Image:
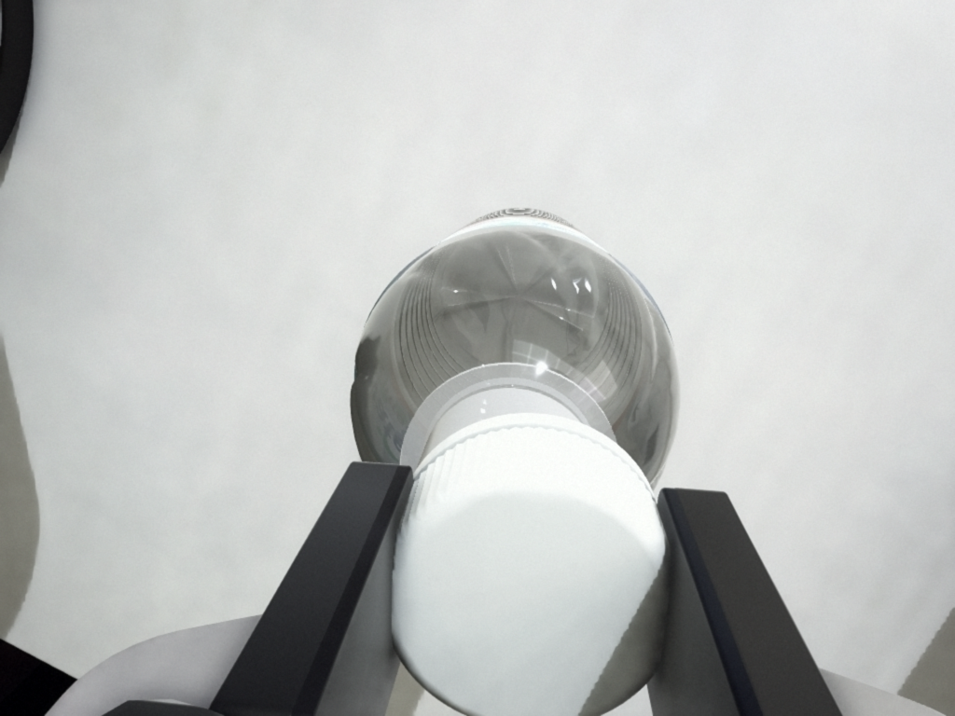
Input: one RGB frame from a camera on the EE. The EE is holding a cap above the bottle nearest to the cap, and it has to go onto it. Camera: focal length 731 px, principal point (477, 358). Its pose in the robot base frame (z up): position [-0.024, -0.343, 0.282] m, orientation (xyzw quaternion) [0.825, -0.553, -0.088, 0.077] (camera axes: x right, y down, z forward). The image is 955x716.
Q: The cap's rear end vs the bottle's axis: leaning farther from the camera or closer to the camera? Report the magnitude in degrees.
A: 3.1 degrees farther
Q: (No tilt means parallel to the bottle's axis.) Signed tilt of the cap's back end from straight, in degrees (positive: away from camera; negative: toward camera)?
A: +3.1°
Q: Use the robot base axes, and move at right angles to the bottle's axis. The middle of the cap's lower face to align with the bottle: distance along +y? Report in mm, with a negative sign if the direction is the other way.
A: 2.1
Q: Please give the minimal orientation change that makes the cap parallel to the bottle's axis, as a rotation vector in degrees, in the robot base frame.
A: [-1, 3, 0]
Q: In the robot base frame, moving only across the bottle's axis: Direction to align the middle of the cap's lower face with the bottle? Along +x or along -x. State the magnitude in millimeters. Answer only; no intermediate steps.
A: 1.5 mm -x
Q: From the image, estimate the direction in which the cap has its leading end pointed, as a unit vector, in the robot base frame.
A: [0.05, 0.02, -1.00]
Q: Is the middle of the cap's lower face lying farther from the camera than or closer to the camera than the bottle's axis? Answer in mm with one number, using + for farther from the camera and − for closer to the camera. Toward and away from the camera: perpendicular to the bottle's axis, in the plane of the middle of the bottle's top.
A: -0.6
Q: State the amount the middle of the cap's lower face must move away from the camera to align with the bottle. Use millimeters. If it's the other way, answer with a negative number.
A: 0.6
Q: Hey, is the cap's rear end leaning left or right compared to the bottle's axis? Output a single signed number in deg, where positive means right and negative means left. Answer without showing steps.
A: 0.1
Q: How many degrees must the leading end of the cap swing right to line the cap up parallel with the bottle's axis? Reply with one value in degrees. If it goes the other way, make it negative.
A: 0.1
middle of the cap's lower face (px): (527, 535)
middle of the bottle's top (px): (509, 472)
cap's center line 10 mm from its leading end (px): (528, 584)
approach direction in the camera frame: [0.06, -0.23, 0.97]
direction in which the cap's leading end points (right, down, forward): [0.06, -0.28, 0.96]
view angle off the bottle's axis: 22.0 degrees
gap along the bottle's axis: 20.5 mm
